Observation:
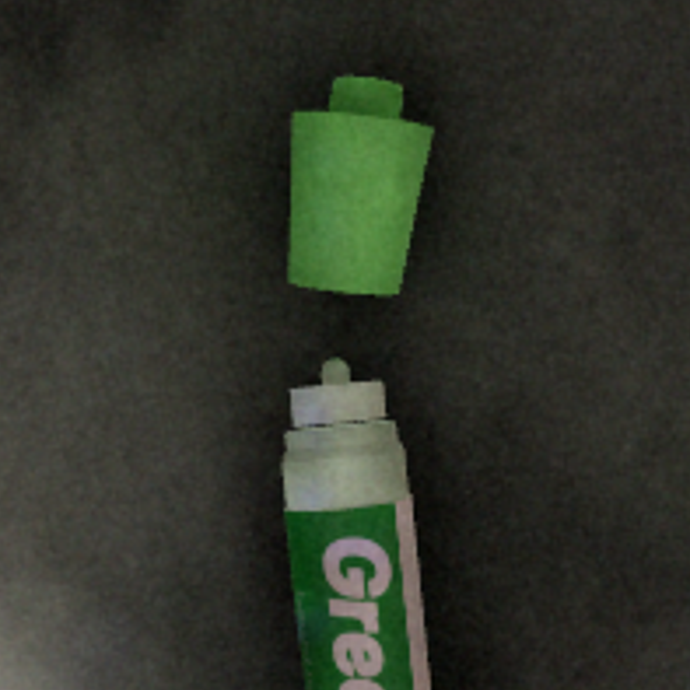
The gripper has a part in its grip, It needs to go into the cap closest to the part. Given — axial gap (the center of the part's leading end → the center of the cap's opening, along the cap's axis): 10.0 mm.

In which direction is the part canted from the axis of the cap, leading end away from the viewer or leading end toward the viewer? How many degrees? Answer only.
away, 11°

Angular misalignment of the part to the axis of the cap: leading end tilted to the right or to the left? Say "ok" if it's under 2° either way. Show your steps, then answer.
Leading end at (333, 358)
30 mm back along its center line: (355, 573)
If it were straight, that would be at (313, 562)
The difference has a component of 41.8 px to the right
At about 7.04 px/mm, that's 41.8 / 7.04 = 5.9 mm
Its tail end leans asin(5.9 / 30) = 11° that way, so its leading end points to the left
So: left
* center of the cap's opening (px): (343, 286)
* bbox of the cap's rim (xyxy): [293, 280, 394, 294]
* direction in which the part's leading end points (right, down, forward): [-0.09, -0.99, -0.04]
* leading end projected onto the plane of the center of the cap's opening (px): (341, 286)
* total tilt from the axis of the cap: 16°
